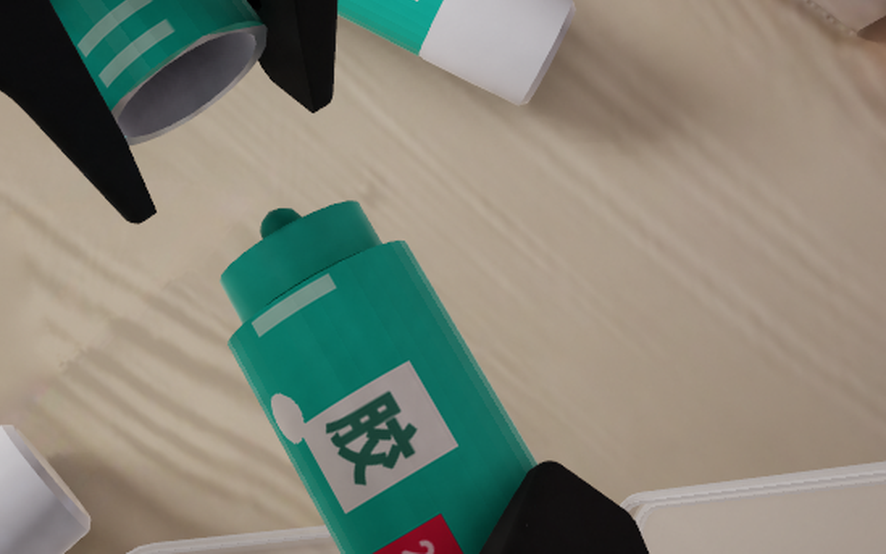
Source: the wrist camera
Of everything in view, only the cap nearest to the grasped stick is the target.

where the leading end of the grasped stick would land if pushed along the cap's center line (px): [183, 87]

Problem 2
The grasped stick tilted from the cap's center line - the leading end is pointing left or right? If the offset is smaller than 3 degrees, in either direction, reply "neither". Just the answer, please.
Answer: right

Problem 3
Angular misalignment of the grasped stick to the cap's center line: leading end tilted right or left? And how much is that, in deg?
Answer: right, 6 degrees
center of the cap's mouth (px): [187, 85]
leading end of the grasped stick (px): [272, 210]
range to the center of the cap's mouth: 16.3 cm
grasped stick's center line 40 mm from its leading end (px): [435, 498]
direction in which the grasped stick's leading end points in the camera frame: [-0.50, -0.83, 0.23]
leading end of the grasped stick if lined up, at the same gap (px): [276, 208]
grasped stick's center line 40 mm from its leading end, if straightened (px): [465, 478]
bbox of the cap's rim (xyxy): [116, 32, 255, 136]

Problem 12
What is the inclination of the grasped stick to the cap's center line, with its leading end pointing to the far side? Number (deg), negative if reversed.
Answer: 2

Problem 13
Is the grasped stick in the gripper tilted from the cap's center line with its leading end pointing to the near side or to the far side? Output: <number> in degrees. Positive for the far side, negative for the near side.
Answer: 2
